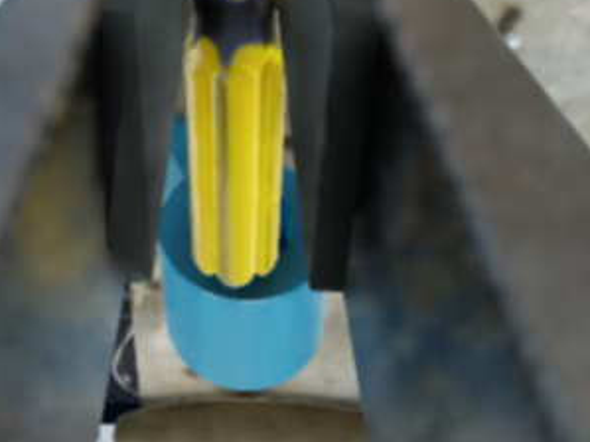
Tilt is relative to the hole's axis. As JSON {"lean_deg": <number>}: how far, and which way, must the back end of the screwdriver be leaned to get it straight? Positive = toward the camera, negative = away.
{"lean_deg": 2.7}
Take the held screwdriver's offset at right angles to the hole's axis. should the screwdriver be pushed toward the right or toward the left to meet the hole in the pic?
toward the right
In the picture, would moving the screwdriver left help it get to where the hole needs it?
No
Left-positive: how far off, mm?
2.1 mm
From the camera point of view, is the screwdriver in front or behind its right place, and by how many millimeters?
In front, 11.0 mm
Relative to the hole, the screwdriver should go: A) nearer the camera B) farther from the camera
B
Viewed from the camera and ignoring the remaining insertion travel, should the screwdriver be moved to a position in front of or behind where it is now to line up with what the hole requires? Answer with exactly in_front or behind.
behind
